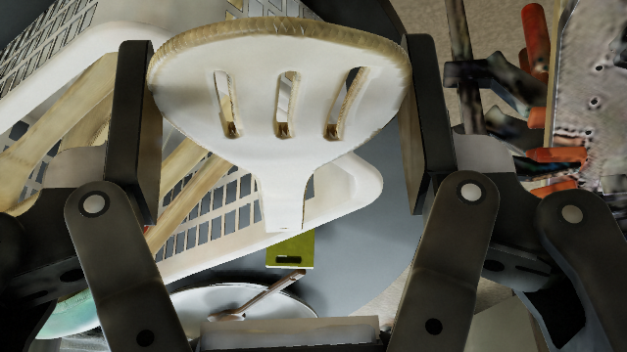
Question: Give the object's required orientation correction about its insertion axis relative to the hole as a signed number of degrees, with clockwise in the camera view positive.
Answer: 5°
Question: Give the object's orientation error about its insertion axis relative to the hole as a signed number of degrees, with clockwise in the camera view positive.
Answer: -5°
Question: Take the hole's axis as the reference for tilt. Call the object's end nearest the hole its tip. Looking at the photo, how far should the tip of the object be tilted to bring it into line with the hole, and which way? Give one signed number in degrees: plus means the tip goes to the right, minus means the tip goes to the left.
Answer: 2°
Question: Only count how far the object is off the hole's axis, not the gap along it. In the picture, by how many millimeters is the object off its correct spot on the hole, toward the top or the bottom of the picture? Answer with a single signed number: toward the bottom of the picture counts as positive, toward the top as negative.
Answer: -6.1 mm
